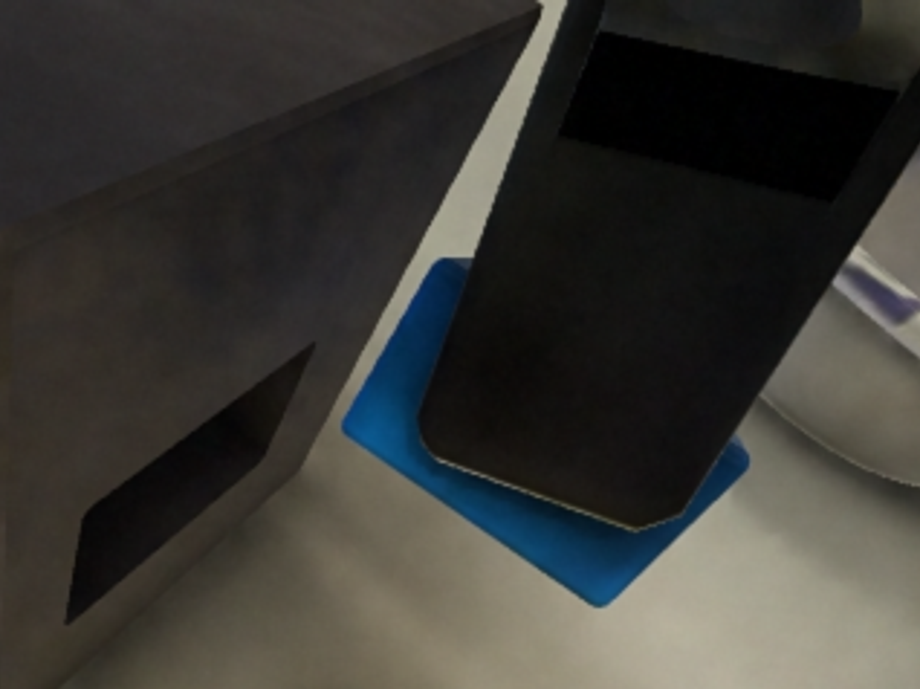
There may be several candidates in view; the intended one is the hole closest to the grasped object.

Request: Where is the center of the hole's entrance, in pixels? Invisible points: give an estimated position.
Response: x=193, y=480
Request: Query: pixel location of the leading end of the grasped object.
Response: x=426, y=332
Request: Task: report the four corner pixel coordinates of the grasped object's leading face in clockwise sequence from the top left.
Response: x=436, y=251, x=500, y=253, x=420, y=381, x=333, y=432
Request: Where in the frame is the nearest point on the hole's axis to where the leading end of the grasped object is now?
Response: x=260, y=535
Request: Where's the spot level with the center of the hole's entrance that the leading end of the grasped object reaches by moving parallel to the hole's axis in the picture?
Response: x=356, y=278
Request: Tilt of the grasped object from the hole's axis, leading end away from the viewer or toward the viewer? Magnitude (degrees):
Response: 0 degrees
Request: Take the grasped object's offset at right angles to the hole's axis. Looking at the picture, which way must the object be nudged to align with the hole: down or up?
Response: Down
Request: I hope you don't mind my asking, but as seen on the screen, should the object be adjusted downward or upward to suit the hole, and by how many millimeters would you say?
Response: Downward, 26.0 mm
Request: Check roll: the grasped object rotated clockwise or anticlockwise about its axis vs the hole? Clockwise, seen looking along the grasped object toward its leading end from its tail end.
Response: clockwise
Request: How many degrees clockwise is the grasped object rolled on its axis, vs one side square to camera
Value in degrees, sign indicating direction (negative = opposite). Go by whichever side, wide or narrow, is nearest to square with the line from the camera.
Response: -10
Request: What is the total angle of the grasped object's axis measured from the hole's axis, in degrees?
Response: 4 degrees
